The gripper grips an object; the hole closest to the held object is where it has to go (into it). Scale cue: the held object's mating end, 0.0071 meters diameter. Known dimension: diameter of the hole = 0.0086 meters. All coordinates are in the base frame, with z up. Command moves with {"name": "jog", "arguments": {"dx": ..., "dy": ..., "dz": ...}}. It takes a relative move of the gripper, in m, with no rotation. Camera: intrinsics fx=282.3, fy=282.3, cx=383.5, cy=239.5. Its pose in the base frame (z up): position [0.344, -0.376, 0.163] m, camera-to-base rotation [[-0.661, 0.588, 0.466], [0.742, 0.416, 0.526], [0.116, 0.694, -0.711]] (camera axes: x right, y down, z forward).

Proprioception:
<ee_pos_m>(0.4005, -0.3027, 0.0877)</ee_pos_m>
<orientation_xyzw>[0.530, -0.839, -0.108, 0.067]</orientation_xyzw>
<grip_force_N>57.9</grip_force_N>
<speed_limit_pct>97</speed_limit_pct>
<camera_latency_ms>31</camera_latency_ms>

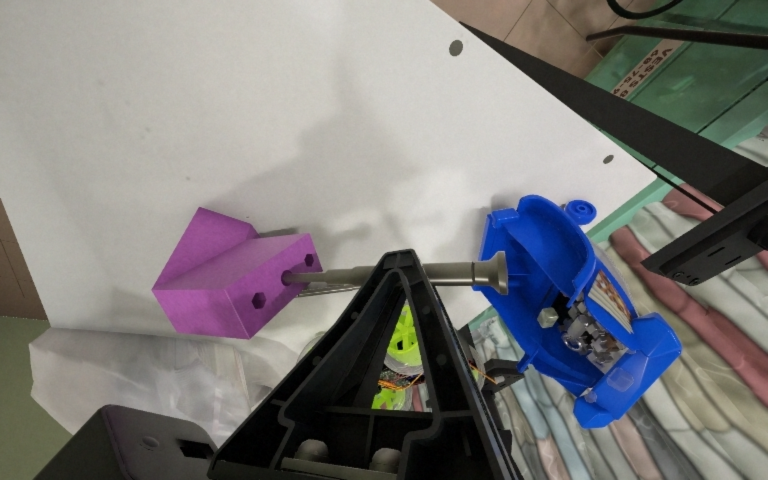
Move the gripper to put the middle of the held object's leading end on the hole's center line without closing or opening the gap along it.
{"name": "jog", "arguments": {"dx": 0.0010, "dy": 0.0041, "dz": -0.0025}}
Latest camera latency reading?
31 ms
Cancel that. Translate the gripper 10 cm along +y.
{"name": "jog", "arguments": {"dx": 0.0000, "dy": 0.1000, "dz": 0.0000}}
